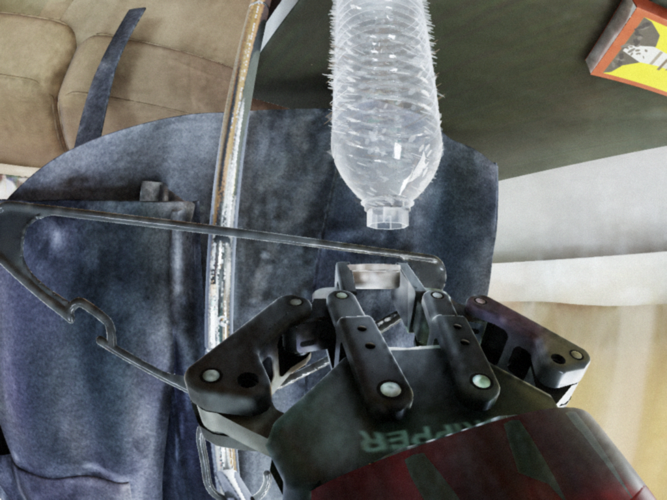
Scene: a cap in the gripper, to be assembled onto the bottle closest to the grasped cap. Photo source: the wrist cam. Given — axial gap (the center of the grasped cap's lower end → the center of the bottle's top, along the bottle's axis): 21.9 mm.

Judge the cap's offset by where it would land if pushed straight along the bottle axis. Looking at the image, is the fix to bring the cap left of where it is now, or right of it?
The fix is to bring it right.
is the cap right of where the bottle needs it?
no
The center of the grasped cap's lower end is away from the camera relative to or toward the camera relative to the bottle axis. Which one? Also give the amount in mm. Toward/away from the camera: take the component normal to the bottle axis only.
Hard to tell from this view: probably between 14 mm toward and 1 mm toward. A closer look or another angle would help.
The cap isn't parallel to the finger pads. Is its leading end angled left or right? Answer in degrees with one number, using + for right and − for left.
-1
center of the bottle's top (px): (387, 225)
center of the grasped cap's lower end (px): (373, 265)
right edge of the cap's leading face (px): (400, 265)
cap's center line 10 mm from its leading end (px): (373, 284)
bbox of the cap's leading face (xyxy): [346, 263, 400, 266]
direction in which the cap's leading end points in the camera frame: [0.01, -0.99, 0.10]
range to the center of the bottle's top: 17.3 cm
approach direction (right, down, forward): [0.03, -0.99, 0.11]
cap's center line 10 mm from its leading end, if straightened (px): (372, 284)
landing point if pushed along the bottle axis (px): (373, 223)
